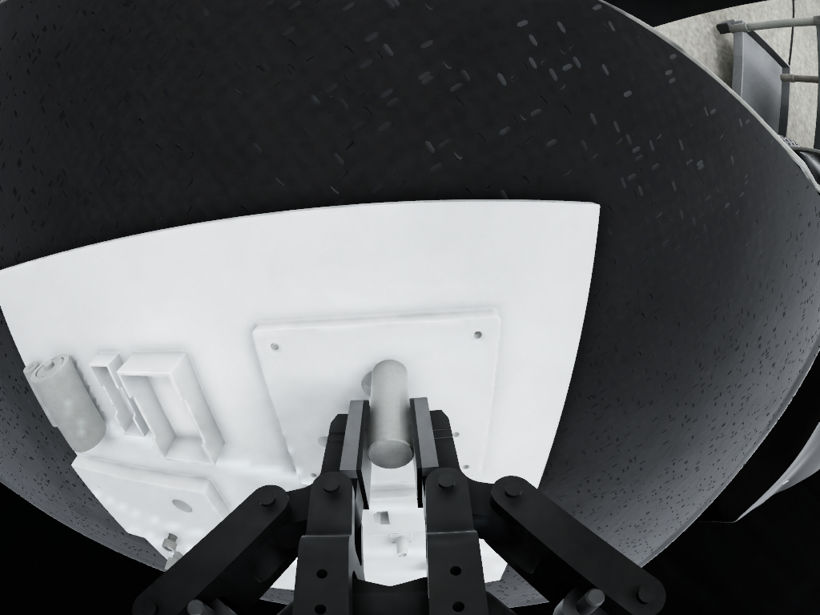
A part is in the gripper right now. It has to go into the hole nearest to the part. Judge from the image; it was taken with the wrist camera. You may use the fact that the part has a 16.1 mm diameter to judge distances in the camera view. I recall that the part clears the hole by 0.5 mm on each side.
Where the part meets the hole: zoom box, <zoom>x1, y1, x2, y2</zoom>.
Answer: <zoom>300, 310, 490, 500</zoom>
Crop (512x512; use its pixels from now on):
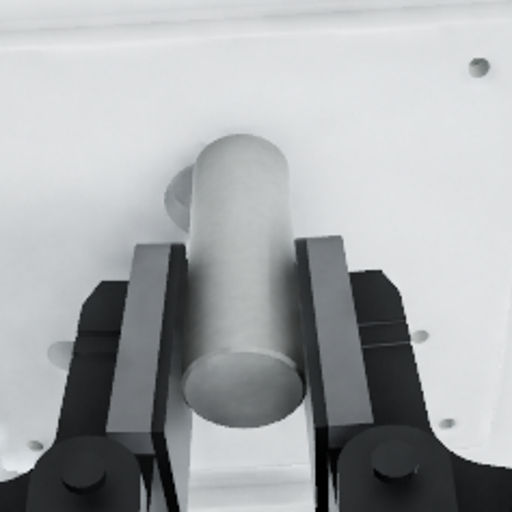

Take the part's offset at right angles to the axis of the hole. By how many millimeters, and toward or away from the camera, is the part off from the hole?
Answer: 6.8 mm toward the camera.

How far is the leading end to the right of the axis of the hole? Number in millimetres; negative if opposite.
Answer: 4.6

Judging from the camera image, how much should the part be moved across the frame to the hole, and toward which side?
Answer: 4.6 mm toward the left

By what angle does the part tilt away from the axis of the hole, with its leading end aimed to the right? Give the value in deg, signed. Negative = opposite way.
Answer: 1
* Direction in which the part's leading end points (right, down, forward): [-0.05, -0.41, 0.91]
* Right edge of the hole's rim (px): (264, 201)
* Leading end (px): (241, 172)
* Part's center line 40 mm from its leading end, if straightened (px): (246, 343)
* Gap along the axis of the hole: 0.6 mm

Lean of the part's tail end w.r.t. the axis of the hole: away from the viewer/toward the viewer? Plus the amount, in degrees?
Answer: Toward, 1 deg
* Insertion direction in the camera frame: [-0.06, -0.43, 0.90]
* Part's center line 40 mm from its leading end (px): (243, 340)
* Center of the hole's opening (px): (214, 202)
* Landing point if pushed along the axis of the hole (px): (241, 170)
